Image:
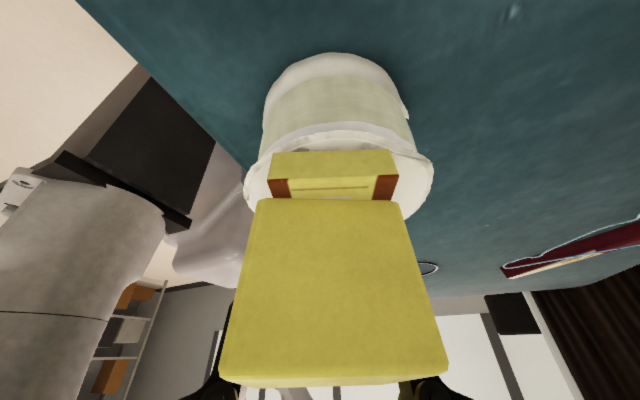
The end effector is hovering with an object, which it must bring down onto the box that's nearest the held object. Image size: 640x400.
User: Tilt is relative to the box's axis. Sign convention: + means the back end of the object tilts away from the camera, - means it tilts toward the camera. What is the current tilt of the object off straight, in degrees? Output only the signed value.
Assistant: -7.2

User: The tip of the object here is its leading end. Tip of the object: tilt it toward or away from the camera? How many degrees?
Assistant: Toward, 7.2°

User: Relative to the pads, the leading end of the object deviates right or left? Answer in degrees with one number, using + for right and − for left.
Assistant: -1.0

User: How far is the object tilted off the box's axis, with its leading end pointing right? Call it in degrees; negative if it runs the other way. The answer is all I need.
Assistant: -1.1

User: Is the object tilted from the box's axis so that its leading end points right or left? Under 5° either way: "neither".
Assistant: neither

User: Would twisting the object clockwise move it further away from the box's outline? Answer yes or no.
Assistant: Yes

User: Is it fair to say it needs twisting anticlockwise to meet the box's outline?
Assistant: Yes

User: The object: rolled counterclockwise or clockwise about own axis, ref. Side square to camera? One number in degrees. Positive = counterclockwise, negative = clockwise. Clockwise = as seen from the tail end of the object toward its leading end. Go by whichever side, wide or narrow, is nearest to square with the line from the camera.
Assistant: -6.0

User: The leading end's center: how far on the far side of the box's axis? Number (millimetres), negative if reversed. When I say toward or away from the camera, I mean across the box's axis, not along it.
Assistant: -10.8

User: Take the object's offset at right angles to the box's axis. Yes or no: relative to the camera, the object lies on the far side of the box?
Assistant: No

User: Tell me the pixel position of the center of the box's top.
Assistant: [333, 236]

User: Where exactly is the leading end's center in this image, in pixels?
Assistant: [323, 236]

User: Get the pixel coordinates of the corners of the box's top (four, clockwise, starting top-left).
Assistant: [265, 181], [404, 175], [368, 264], [298, 266]

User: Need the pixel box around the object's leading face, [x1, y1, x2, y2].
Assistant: [259, 195, 396, 263]

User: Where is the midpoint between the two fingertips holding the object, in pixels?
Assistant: [323, 293]

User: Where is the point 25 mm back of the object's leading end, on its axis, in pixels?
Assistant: [324, 275]

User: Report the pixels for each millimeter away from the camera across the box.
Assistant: 0.6

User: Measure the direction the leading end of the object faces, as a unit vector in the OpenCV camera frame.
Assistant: [-0.02, -0.75, 0.66]

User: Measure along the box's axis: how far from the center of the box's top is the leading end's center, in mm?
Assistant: 4.7 mm

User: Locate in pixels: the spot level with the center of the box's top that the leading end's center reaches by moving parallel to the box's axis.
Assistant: [323, 229]
